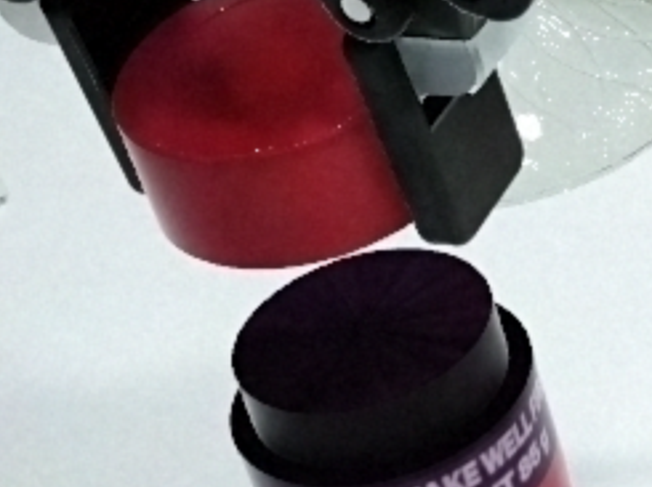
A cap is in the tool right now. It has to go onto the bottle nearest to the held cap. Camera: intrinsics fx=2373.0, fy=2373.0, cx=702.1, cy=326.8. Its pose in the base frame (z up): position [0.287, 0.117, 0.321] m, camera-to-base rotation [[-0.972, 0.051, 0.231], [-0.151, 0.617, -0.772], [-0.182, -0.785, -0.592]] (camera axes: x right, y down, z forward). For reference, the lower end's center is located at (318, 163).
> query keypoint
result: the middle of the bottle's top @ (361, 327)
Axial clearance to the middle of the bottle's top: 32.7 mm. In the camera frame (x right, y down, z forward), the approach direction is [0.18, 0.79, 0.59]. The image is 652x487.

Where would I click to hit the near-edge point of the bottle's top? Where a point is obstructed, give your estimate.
(387, 402)

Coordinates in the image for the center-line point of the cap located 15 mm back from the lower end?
(287, 80)

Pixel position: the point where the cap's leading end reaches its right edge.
(477, 109)

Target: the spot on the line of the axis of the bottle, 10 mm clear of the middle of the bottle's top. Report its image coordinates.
(344, 276)

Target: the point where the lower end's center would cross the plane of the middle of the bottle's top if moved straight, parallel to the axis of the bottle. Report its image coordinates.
(376, 336)

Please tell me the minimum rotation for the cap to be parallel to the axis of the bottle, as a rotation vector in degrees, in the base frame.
[3, 0, 0]

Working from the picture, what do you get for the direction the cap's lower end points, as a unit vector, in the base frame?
[0.00, -0.06, -1.00]

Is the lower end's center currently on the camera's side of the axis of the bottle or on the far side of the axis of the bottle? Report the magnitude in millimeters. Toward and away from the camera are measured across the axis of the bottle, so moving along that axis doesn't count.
3.7 mm to the camera's side

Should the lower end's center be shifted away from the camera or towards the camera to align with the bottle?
Away

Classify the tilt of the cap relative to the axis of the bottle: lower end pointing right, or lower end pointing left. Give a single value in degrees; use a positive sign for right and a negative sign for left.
1

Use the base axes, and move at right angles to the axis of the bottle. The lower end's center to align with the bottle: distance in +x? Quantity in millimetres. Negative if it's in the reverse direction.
3.2

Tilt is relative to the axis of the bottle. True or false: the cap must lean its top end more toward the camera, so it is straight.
False

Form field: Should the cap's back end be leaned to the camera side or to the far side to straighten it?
The back end should be leaned 3° to the far side.

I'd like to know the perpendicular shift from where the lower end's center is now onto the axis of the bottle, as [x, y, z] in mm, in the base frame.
[3.2, -2.6, 0.0]
